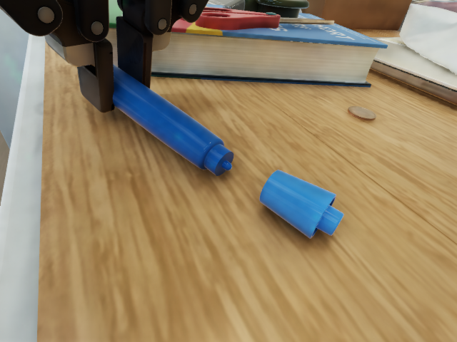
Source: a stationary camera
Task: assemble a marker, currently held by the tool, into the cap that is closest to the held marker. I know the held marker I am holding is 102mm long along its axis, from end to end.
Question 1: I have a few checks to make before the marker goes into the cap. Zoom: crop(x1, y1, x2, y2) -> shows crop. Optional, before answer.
crop(130, 90, 320, 280)
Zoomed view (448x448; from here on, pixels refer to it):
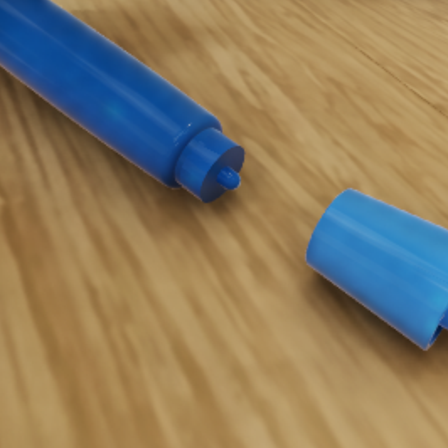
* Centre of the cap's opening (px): [329, 226]
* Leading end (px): [238, 185]
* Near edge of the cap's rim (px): [319, 220]
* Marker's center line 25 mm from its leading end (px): [141, 116]
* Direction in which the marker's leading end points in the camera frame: [0.75, 0.55, -0.37]
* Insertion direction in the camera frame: [0.78, 0.46, -0.43]
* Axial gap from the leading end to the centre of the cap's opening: 19.3 mm
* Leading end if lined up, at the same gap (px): [236, 173]
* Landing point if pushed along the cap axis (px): [328, 238]
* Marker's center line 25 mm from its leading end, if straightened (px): [139, 128]

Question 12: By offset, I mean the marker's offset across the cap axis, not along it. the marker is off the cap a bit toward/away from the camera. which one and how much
away, 3.1 mm

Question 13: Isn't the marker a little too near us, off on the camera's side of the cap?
No

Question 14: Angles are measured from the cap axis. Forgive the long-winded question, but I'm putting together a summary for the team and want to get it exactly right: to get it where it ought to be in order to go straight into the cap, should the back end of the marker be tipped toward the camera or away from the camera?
Away

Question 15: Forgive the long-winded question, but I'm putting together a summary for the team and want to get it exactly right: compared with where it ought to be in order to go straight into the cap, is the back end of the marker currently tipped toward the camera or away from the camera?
Toward
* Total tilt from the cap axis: 6°
